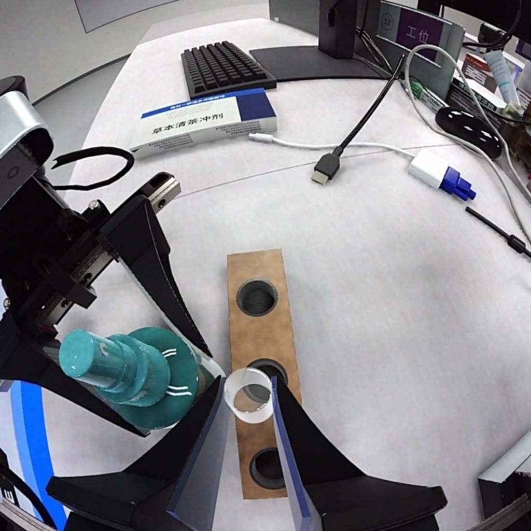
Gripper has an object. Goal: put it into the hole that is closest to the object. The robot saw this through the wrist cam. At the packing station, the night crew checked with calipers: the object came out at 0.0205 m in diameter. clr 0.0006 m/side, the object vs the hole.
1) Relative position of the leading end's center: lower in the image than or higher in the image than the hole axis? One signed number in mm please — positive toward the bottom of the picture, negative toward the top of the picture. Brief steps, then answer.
Leading end at (253, 402), hole at (264, 380)
Gap along the axis ≈ 15.2 mm
Pushed straight in, it lands at (256, 402)
Its miss has a component of 21.5 px toward the bottom of the picture
Scale that way ≈ 1.82 px/mm
Offset = 21.5 / 1.82 = 11.8 mm
Final answer: 11.8

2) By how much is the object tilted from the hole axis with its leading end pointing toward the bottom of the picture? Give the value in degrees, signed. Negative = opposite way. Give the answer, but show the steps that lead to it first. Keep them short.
Leading end at (253, 402)
20 mm back along its center line: (249, 392)
If it were straight, that would be at (248, 402)
The difference has a component of 10.1 px toward the top of the picture
At about 2.39 px/mm, that's 10.1 / 2.39 = 4.2 mm
Its back end leans asin(4.2 / 20) = 12° that way, so its leading end points toward the bottom of the picture
Final answer: 12

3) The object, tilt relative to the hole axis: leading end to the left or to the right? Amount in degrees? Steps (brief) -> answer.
Leading end at (253, 402)
20 mm back along its center line: (249, 392)
If it were straight, that would be at (248, 402)
The difference has a component of 0.1 px to the right
At about 2.48 px/mm, that's 0.1 / 2.48 = 0.0 mm
Its back end leans asin(0.0 / 20) = 0° that way
Final answer: 0 degrees
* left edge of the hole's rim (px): (244, 380)
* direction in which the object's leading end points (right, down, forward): [0.06, 0.66, 0.75]
